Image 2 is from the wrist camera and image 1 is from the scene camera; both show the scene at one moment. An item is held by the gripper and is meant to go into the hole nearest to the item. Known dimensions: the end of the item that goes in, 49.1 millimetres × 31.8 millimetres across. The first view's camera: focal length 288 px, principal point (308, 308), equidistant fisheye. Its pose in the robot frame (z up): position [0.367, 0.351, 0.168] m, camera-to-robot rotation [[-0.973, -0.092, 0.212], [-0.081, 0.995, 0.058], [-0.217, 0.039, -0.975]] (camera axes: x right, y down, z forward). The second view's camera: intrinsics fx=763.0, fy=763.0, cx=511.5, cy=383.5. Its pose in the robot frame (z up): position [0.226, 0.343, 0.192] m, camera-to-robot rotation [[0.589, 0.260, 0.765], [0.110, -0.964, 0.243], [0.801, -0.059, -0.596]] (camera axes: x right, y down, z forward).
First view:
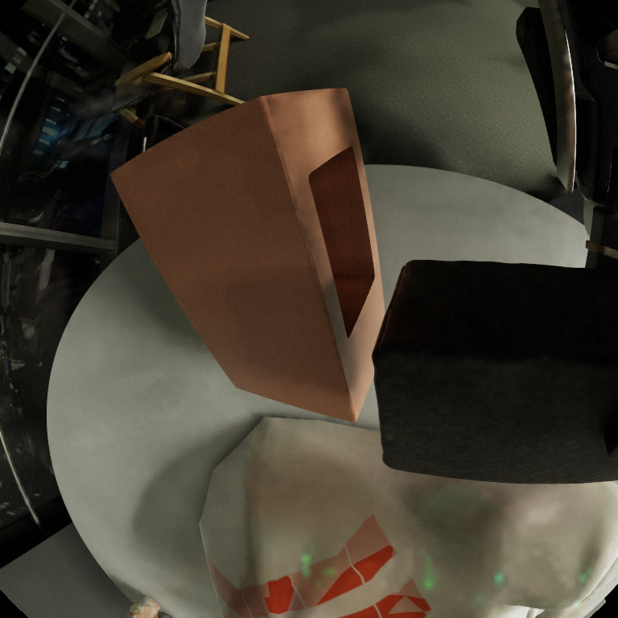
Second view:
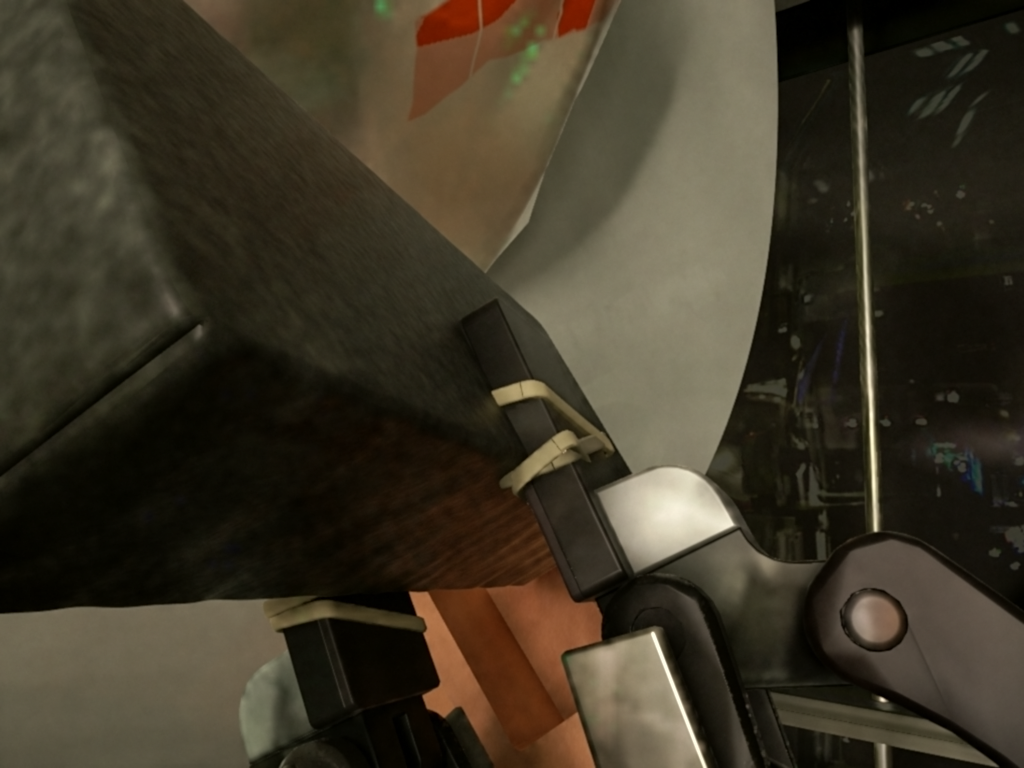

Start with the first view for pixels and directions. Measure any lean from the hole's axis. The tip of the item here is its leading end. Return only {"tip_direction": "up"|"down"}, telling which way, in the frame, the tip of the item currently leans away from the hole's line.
{"tip_direction": "down"}
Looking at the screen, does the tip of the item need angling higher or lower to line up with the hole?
Higher
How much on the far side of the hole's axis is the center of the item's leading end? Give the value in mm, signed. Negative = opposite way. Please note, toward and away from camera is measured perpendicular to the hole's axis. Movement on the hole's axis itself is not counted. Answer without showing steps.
-6.1
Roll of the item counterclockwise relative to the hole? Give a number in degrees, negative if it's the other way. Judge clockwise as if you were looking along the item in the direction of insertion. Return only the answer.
-6
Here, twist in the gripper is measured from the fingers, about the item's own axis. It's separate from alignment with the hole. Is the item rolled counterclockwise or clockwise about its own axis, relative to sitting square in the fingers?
counterclockwise
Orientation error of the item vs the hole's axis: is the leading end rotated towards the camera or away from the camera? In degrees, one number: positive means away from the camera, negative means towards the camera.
0
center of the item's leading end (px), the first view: (392, 373)
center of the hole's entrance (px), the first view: (351, 240)
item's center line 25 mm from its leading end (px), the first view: (490, 382)
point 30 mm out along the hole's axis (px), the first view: (457, 244)
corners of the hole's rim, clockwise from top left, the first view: (307, 174), (352, 144), (375, 277), (348, 340)
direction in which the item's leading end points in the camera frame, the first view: [-0.88, -0.05, 0.47]
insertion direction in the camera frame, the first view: [-0.88, -0.10, 0.47]
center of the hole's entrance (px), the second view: (515, 611)
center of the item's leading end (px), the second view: (535, 450)
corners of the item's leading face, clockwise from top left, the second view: (433, 404), (545, 327), (652, 503), (524, 582)
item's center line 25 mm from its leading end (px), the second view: (490, 431)
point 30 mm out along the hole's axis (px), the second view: (461, 611)
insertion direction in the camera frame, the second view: [0.35, 0.27, 0.90]
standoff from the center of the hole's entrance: 16.6 mm
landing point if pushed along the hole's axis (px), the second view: (558, 463)
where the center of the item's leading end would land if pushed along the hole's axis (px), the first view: (332, 362)
